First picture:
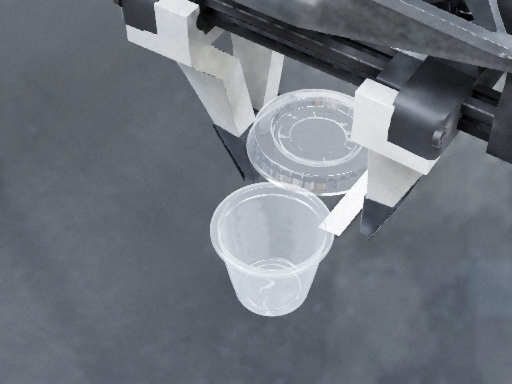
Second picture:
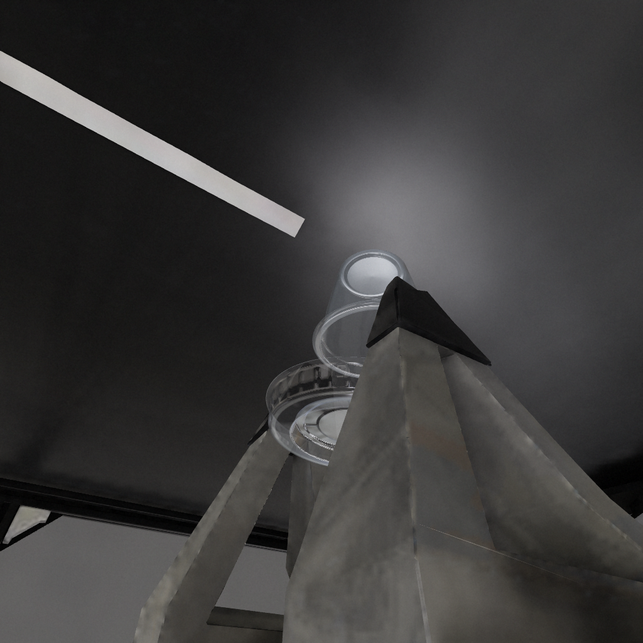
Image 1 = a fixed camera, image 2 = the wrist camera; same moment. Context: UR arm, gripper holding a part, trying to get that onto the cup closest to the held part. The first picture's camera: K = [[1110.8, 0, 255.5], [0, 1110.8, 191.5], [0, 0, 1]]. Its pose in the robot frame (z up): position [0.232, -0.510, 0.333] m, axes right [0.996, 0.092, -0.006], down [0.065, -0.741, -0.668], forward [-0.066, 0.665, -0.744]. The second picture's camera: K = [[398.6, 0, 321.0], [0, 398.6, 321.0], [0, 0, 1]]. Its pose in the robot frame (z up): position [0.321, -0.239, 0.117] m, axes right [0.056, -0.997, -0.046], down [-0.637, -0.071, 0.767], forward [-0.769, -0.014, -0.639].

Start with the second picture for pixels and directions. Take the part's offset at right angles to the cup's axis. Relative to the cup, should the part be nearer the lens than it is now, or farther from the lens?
Farther

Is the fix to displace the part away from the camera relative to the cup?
Yes

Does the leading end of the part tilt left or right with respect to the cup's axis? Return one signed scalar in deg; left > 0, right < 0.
-3

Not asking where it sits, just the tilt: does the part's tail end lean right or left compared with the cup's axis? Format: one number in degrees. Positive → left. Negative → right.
3

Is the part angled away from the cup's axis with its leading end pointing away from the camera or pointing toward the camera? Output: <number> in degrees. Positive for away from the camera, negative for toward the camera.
2

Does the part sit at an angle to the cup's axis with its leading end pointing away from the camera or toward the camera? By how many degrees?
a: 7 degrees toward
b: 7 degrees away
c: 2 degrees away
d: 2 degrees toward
c
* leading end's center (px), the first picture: (317, 146)
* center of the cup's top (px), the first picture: (272, 226)
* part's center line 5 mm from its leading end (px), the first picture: (318, 135)
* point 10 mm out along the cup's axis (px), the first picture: (272, 207)
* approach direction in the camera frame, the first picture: [0.01, 0.67, 0.74]
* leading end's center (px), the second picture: (355, 411)
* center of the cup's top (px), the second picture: (375, 346)
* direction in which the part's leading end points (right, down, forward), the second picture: [0.10, -0.74, 0.66]
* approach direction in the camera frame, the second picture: [0.05, -0.77, 0.64]
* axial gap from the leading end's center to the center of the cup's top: 31.9 mm
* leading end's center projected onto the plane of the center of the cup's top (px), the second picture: (354, 318)
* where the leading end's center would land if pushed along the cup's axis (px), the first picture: (314, 209)
